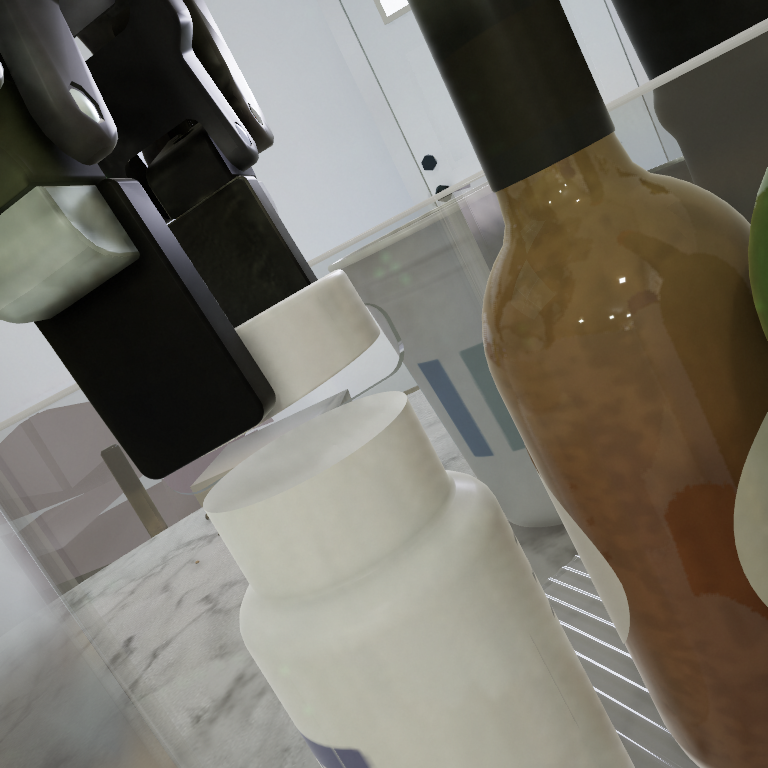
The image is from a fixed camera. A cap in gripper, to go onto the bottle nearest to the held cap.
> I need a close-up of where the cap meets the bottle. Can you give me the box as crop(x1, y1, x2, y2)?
crop(60, 140, 530, 610)
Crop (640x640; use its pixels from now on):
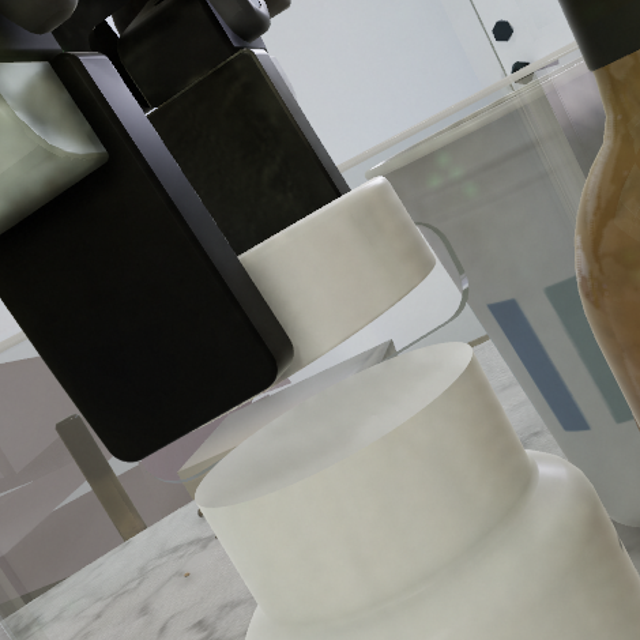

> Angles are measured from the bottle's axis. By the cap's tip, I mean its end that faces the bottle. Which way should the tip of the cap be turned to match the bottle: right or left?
Left

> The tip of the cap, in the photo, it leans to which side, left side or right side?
right

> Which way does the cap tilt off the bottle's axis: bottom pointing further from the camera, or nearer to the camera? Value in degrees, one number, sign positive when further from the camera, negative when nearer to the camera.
-1

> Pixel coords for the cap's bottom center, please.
(283, 353)

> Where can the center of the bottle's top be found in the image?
(334, 417)

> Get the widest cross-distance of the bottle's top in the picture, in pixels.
314 px

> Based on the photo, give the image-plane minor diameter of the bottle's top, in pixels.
69 px

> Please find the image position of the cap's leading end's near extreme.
(294, 376)

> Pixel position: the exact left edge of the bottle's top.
(193, 496)

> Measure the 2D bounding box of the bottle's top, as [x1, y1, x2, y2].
[195, 340, 470, 507]

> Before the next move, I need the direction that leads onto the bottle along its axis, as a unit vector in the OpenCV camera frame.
[0.46, 0.87, 0.20]

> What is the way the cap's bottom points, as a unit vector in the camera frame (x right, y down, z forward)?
[0.50, 0.85, 0.18]

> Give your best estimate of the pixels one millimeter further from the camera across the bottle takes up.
1.7

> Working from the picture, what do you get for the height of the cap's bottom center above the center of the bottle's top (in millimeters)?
10.3 mm

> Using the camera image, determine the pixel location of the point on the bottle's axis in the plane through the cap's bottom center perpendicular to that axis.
(295, 349)

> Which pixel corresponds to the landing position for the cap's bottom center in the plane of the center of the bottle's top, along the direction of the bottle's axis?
(321, 420)
